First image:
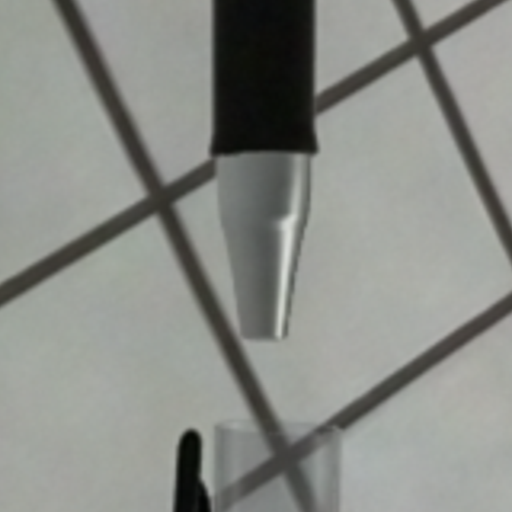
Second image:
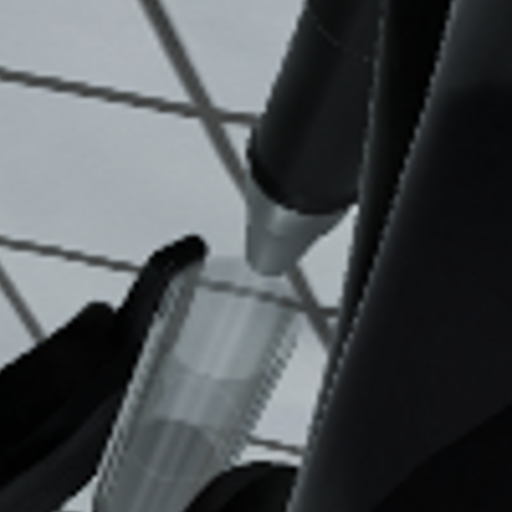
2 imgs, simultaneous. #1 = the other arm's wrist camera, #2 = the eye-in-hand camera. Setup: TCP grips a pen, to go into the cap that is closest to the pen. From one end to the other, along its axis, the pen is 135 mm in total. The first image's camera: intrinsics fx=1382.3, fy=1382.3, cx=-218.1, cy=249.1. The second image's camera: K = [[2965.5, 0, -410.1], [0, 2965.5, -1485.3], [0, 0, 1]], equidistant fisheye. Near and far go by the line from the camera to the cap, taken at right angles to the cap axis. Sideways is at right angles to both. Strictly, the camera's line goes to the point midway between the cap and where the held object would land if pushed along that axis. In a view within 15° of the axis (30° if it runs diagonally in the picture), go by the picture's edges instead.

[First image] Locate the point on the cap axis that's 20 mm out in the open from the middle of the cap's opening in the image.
(278, 179)

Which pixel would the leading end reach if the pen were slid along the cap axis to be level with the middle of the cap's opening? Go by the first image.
(262, 422)

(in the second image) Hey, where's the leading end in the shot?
(270, 255)

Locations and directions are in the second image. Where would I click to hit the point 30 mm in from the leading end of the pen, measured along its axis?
(361, 47)

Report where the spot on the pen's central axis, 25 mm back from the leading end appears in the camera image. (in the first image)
(262, 40)

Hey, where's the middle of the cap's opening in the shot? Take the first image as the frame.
(276, 426)

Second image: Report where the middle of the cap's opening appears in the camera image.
(228, 319)

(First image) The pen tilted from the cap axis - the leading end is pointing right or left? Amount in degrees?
Right, 1 degree

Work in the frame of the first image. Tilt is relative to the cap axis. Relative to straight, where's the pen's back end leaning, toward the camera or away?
It's leaning away from the camera.

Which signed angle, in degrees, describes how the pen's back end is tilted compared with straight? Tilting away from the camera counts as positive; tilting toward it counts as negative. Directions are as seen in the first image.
+2°

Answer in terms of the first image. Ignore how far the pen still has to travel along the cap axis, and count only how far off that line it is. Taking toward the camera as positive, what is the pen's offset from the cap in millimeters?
-2.5 mm

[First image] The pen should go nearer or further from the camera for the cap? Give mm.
Nearer, 2.5 mm.

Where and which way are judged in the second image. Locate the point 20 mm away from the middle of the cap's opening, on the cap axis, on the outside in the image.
(276, 204)

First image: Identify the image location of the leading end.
(263, 340)

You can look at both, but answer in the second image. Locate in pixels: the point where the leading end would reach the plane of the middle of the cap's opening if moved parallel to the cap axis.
(254, 292)

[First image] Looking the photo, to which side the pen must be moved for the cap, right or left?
Right

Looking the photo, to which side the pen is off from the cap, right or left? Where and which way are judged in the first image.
Left

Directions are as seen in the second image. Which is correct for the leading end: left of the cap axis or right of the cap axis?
Right

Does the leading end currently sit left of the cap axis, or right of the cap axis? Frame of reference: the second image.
Right
